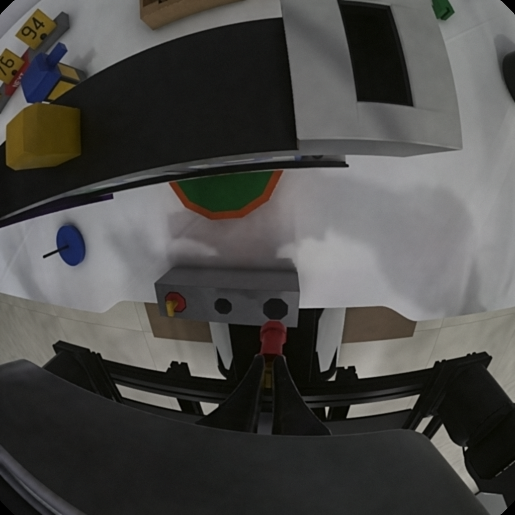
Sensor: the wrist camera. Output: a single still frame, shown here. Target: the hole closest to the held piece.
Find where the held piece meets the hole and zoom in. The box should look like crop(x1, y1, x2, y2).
crop(230, 270, 370, 410)
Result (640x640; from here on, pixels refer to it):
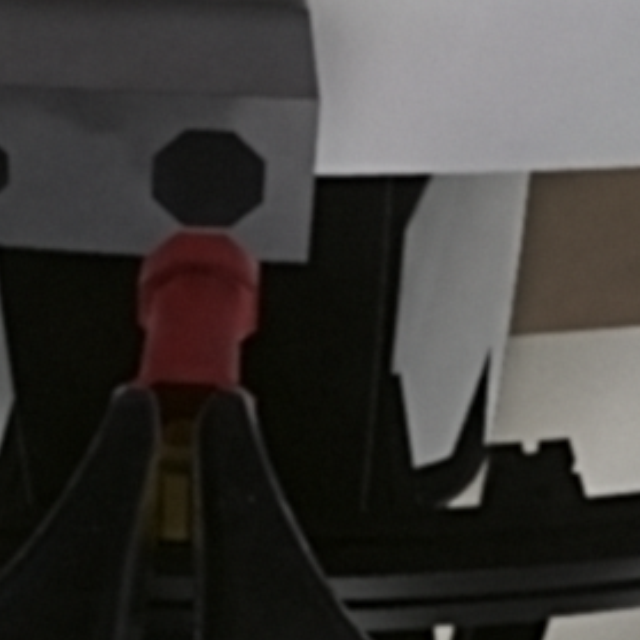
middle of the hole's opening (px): (208, 180)
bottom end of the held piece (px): (200, 276)
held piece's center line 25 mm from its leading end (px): (191, 367)
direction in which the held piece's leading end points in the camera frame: [0.12, -0.29, 0.95]
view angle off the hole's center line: 31°
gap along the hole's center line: 26 mm
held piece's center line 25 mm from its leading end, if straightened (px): (192, 371)
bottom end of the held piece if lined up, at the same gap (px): (201, 259)
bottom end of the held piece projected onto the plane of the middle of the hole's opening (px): (207, 196)
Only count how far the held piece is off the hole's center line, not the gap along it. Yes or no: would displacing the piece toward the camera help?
Yes
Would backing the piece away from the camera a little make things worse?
Yes
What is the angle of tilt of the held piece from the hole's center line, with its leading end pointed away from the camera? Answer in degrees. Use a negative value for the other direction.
2
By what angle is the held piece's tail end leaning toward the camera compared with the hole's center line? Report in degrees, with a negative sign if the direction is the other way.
2
